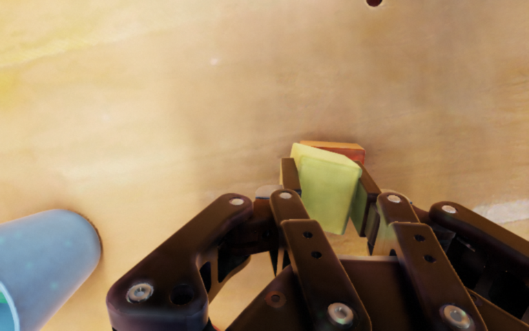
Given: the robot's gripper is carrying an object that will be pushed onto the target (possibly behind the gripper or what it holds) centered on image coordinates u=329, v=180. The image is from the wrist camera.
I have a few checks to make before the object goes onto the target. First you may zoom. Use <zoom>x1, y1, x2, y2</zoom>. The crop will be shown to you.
<zoom>240, 100, 420, 280</zoom>
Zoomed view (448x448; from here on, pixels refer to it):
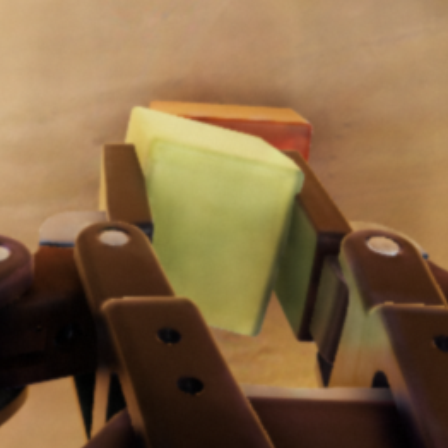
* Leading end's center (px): [181, 192]
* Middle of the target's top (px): [221, 199]
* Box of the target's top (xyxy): [134, 113, 314, 283]
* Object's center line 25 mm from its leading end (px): [189, 229]
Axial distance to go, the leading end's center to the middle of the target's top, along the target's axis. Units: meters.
Unclear from nearly end-on: roughly 0.000 to 0.014 m. A side view would settle it.
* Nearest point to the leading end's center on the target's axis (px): [223, 204]
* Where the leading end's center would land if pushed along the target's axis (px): [180, 187]
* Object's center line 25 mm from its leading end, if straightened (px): [186, 221]
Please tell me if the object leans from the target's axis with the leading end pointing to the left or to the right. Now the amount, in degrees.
Left, 1°
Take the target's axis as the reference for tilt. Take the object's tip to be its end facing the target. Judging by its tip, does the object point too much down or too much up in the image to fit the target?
up
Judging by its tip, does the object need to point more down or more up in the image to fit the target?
down
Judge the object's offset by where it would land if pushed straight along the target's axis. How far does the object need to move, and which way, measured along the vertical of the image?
3 mm toward the bottom
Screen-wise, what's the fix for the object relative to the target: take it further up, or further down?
Take it further down on the screen.
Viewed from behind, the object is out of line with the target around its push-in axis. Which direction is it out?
Clockwise
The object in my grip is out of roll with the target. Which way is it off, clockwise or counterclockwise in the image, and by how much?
Clockwise, by 9°.
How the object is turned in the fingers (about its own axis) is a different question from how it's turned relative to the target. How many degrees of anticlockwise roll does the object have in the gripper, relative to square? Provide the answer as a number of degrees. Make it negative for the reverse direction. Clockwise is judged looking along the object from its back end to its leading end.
-8
